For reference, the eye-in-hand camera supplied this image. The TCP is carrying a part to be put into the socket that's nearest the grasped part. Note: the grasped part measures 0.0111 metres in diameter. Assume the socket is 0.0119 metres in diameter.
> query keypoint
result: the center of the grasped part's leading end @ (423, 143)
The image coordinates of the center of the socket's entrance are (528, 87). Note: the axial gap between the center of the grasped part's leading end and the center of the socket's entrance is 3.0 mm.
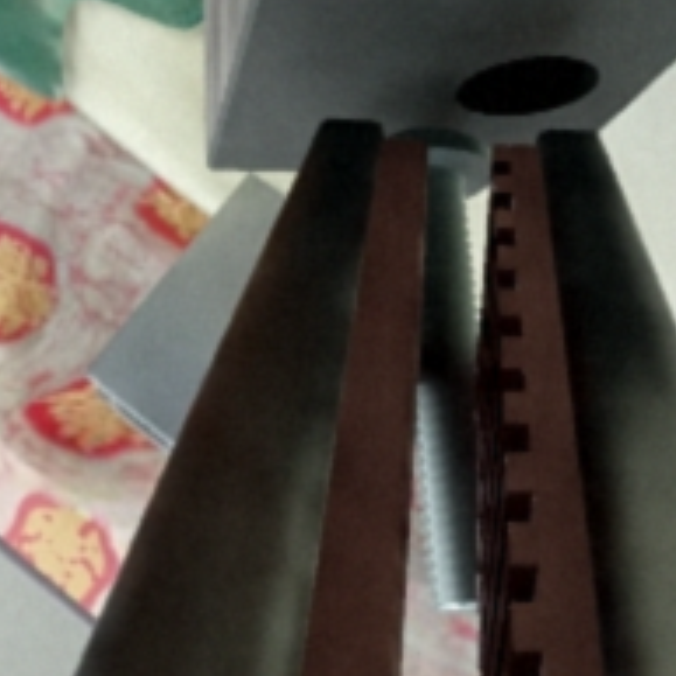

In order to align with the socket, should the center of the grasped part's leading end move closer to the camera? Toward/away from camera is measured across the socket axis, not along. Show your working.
Leading end at (423, 143), socket at (528, 87)
Gap along the axis ≈ 3.0 mm
Pushed straight in, it lands at (420, 109)
Its miss has a component of 8.0 px farther from the camera
Scale that way ≈ 4.58 px/mm
Offset = 8.0 / 4.58 = 1.7 mm
Answer: yes
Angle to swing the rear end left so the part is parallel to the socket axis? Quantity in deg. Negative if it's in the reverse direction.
0
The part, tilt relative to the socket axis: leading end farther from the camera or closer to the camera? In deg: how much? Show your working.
If it were straight, the part would be seen about 70° from end-on
It's seen about 62° from end-on
Its rear end leans 70 - 62 = 8° closer to the camera, so its leading end points farther from the camera
Answer: farther, 8 degrees
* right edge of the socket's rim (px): (600, 78)
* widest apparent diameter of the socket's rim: 144 px
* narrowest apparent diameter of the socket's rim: 55 px
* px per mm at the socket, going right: 12.1
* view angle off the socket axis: 67 degrees
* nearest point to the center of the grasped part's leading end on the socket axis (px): (533, 121)
